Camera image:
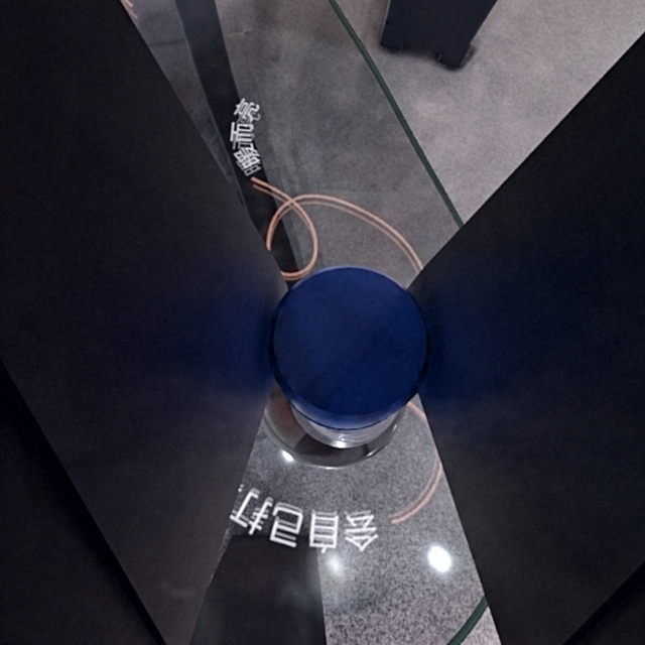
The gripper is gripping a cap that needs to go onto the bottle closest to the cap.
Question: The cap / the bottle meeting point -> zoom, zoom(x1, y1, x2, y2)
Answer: zoom(240, 210, 490, 460)
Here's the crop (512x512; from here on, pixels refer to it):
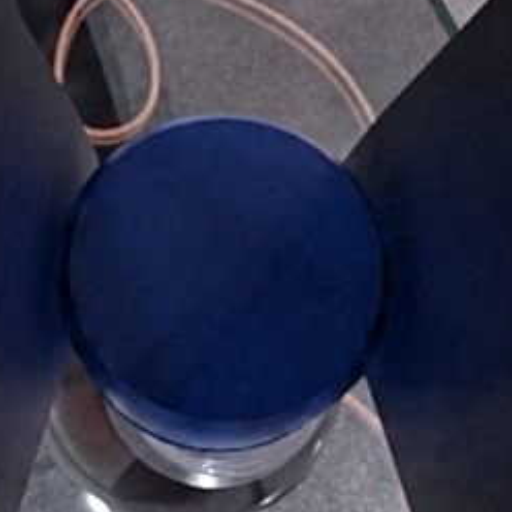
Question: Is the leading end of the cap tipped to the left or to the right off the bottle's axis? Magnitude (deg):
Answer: 4 deg right
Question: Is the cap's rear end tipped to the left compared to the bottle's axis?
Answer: Yes
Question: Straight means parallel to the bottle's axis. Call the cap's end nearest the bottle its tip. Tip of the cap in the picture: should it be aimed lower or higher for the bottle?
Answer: higher
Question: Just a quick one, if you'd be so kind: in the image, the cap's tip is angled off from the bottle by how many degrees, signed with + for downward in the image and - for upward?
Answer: +7°
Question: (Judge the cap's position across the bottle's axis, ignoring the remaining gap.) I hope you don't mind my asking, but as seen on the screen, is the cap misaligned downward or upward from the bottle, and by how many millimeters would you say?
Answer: Upward, 6 mm
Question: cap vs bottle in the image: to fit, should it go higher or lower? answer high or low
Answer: low
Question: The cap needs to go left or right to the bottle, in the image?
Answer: Right
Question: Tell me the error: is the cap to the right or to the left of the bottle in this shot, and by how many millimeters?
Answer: To the left, 3 millimeters
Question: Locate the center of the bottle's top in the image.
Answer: [232, 365]
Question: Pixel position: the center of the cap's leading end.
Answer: [215, 307]
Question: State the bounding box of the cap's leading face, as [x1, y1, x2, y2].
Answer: [75, 177, 355, 452]
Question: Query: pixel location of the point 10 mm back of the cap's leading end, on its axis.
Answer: [219, 286]
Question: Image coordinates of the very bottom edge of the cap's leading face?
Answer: [217, 453]
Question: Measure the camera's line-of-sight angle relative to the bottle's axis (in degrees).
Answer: 8
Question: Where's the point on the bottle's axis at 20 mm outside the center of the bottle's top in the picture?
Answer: [263, 363]
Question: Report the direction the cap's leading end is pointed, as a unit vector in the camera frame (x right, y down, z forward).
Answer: [0.01, 0.31, 0.95]
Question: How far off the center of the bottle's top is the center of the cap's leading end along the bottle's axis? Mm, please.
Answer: Hard to tell when looking along the axis: about 3 to 14 mm. A side view would help.
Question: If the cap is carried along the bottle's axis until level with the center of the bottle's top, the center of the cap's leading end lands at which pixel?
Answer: [206, 313]
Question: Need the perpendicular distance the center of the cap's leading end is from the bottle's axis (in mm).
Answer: 7
